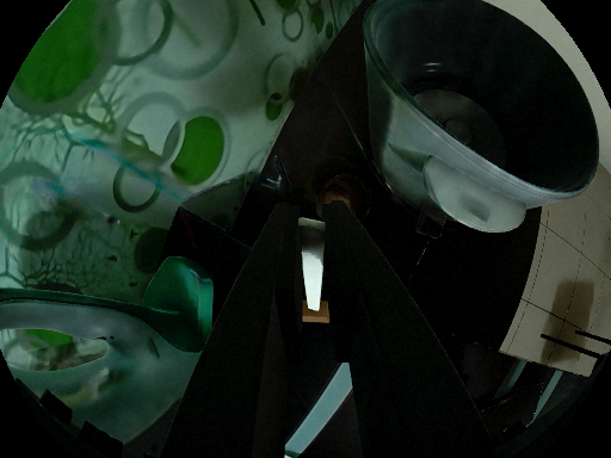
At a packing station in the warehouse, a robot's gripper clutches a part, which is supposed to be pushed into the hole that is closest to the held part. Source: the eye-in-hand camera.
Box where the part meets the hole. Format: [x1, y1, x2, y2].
[240, 240, 360, 360]
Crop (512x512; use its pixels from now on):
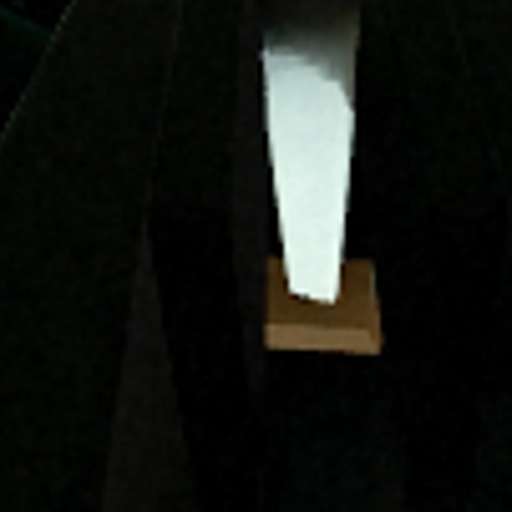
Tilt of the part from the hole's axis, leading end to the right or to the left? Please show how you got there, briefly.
Leading end at (313, 288)
50 mm back along its center line: (311, 203)
If it were straight, that would be at (259, 206)
The difference has a component of 51.9 px to the right
At about 8.51 px/mm, that's 51.9 / 8.51 = 6.1 mm
Its rear end leans asin(6.1 / 50) = 7° that way, so its leading end points to the left
Answer: left
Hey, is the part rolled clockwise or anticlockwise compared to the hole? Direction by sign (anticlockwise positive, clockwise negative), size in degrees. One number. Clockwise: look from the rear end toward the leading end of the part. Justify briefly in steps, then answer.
Across its leading end, its midline runs from (289, 282) to (336, 294)
Matched to the hole, that would run from (288, 286) to (337, 290)
So it's rolled about 11° clockwise
Answer: -11
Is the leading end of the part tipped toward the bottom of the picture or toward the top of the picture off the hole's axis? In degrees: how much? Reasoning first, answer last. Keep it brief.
Leading end at (313, 288)
50 mm back along its center line: (311, 203)
If it were straight, that would be at (259, 206)
The difference has a component of 1.3 px toward the top of the picture
At about 8.16 px/mm, that's 1.3 / 8.16 = 0.2 mm
Its rear end leans asin(0.2 / 50) = 0° that way
Answer: 0°
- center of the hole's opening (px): (316, 289)
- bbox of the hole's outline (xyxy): [288, 275, 345, 303]
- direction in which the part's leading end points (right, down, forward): [0.04, 0.52, 0.85]
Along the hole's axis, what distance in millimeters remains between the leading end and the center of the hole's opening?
Can't tell exactly from nearly end-on: probably 0 to 9 mm. A look from the side would help.
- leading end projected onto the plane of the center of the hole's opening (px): (315, 291)
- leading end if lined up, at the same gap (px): (314, 286)
